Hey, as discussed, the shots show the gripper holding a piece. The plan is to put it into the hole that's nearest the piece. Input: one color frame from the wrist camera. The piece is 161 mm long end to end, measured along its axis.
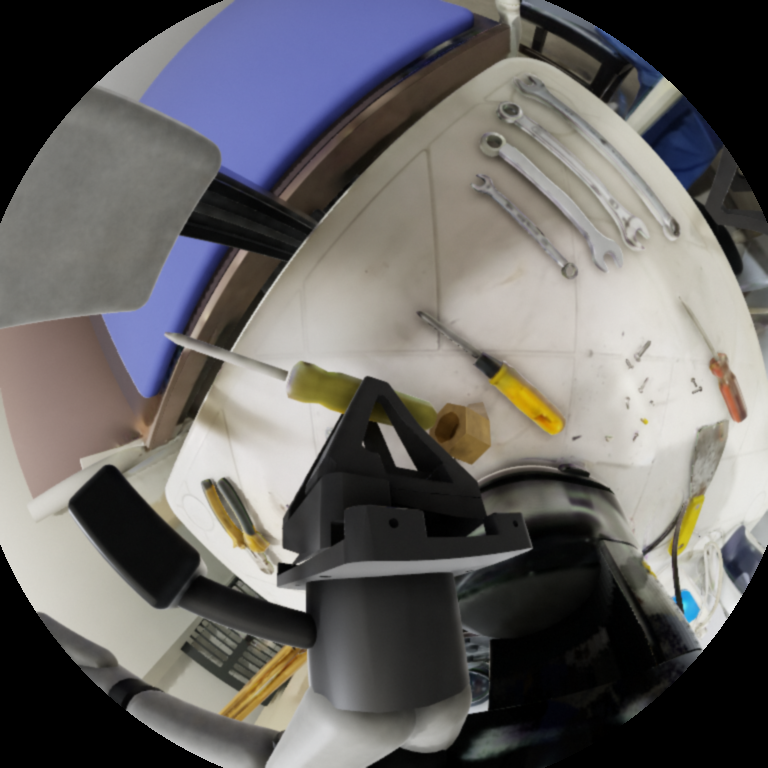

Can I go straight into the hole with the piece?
Not yet. Swing the piece's back end 9° toward the top of the picture and 4° nearer to the camera, pivoting on its leading end. Then slide it straight in.
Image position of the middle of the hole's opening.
(446, 427)
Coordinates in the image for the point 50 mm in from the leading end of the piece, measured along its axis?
(358, 397)
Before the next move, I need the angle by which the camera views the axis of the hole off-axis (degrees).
48°
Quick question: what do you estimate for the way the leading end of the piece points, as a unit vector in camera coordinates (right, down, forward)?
[0.88, 0.29, 0.39]
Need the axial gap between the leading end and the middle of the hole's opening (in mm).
14 mm
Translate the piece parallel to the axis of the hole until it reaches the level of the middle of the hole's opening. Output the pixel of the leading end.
(446, 427)
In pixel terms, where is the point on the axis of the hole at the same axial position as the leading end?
(431, 419)
